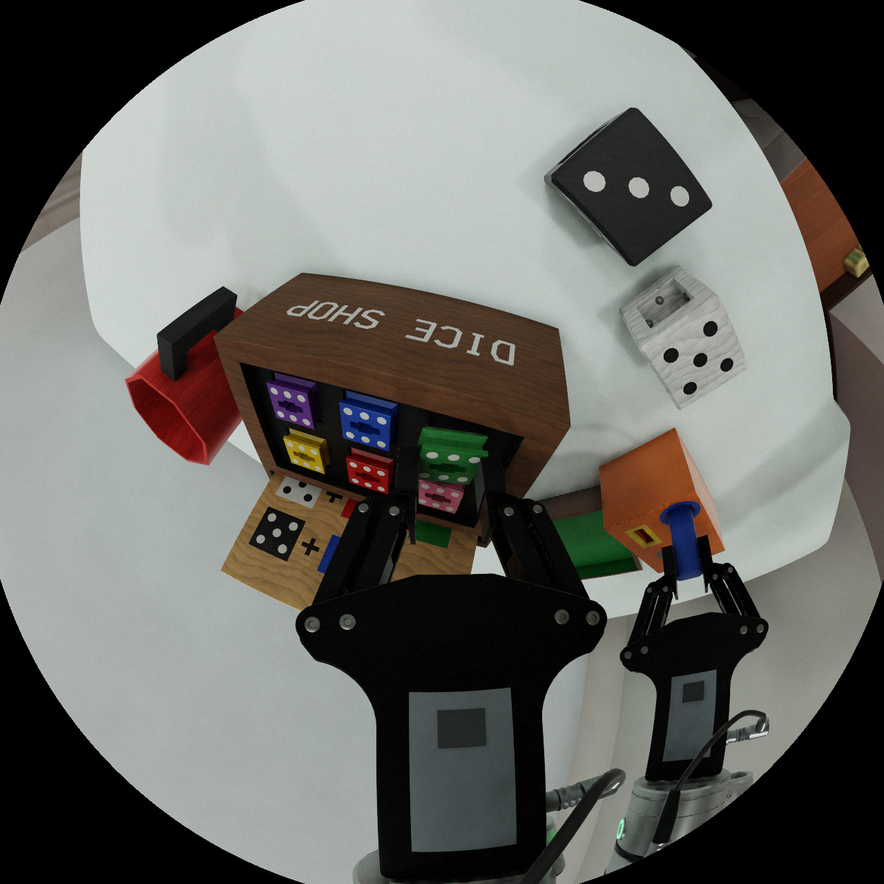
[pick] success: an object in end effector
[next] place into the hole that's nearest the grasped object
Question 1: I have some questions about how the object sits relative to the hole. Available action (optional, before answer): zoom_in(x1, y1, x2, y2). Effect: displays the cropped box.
zoom_in(370, 350, 520, 500)
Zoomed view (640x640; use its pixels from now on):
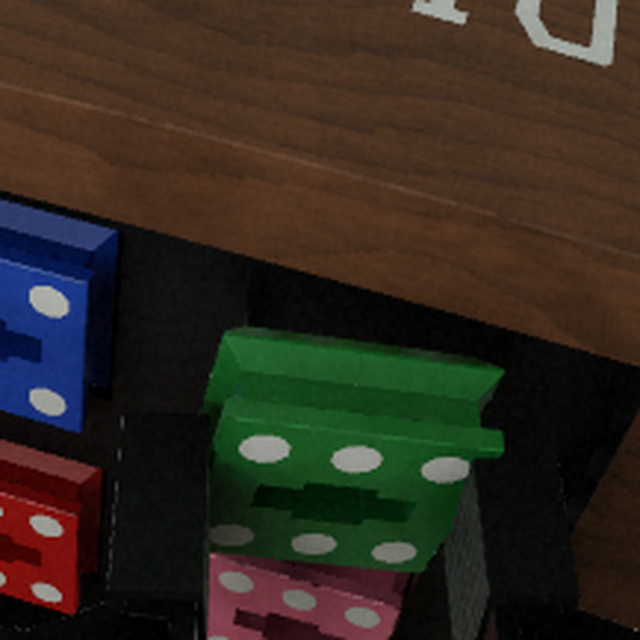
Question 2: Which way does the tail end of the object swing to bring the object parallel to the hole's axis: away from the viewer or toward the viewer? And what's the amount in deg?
Toward, 6°
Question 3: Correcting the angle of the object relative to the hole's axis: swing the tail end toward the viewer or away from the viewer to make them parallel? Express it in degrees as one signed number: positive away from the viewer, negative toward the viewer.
-6
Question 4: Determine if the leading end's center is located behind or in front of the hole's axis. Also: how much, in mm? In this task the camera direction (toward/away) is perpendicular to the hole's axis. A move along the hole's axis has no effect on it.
In front, 11 mm
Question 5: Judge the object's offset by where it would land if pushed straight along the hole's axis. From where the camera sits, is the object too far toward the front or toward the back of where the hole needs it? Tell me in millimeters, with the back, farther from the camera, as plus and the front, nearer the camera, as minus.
-11 mm
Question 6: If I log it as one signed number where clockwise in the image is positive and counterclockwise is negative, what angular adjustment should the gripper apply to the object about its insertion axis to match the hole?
-5°
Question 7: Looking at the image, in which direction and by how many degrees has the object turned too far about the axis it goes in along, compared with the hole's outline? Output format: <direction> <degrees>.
clockwise 5
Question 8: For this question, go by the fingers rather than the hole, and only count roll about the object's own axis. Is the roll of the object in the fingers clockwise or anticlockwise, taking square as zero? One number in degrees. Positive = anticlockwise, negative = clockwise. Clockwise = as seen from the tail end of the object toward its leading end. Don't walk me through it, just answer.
-10
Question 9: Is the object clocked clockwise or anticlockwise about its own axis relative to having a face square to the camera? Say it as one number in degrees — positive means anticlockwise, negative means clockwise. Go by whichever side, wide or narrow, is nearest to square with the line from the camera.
-14
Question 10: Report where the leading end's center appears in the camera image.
(332, 405)
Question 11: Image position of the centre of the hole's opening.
(359, 390)
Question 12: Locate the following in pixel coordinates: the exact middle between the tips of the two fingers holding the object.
(331, 479)
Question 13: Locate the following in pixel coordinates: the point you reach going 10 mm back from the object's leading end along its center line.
(333, 495)
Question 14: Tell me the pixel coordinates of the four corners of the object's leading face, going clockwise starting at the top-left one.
(232, 315), (492, 351), (415, 480), (189, 454)
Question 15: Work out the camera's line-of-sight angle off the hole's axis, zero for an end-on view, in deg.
49°
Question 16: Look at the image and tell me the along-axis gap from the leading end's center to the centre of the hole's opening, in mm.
13 mm
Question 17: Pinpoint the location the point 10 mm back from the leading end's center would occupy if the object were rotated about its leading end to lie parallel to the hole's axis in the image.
(309, 484)
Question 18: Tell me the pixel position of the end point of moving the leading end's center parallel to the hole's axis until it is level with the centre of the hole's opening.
(358, 315)
